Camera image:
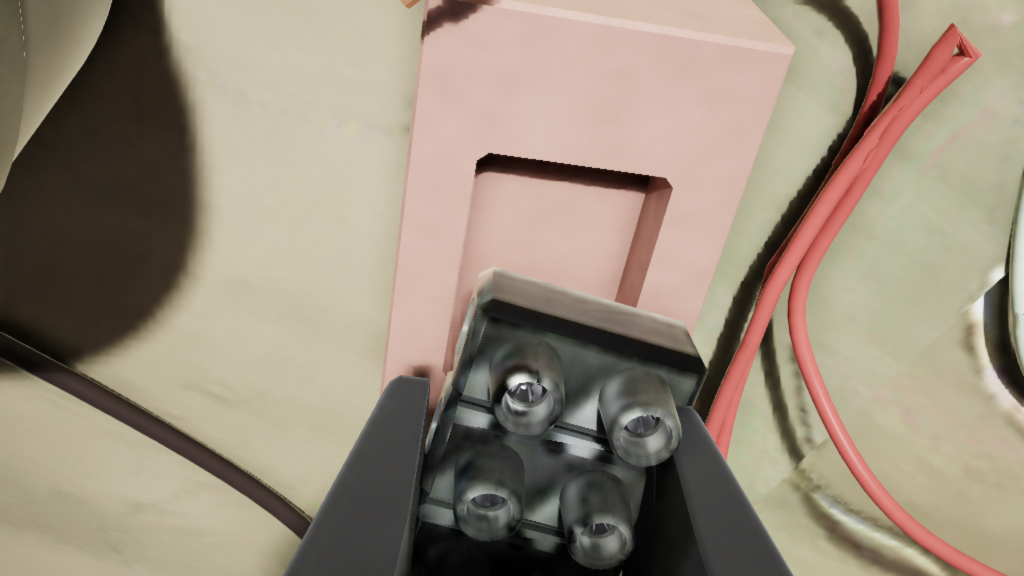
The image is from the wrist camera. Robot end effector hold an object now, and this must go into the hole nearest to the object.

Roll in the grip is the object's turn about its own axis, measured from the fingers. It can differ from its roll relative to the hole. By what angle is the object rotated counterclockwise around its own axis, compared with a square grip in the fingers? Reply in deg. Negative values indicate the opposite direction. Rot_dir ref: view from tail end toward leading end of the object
-10
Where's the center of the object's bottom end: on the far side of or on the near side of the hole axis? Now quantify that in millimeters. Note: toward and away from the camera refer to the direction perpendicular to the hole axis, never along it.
0.3 mm to the far side
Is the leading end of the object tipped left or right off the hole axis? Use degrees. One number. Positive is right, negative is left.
0
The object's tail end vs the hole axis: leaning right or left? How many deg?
0°
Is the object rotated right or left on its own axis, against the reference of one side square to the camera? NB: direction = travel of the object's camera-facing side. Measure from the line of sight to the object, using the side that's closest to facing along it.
Right
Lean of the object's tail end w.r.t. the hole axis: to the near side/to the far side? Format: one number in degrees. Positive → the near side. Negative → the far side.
+13
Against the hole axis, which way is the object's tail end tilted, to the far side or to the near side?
Near side
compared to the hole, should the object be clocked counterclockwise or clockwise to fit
counterclockwise
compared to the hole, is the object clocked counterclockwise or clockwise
clockwise
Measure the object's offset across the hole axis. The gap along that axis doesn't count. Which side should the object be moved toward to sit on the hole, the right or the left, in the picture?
right
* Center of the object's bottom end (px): (537, 428)
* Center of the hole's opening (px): (550, 285)
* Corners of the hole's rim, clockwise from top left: (478, 151), (675, 179), (609, 395), (441, 377)
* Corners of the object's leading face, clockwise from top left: (482, 259), (691, 320), (585, 573), (397, 526)
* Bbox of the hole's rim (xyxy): [441, 151, 675, 395]
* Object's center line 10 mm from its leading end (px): (542, 484)
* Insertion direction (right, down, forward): [-0.04, -0.56, 0.83]
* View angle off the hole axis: 34°
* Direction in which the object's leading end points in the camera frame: [-0.01, -0.36, 0.93]
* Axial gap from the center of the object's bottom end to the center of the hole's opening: 24.7 mm
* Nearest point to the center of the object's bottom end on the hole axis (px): (568, 422)
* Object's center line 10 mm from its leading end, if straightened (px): (544, 503)
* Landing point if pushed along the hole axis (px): (525, 290)
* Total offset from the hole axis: 3.2 mm
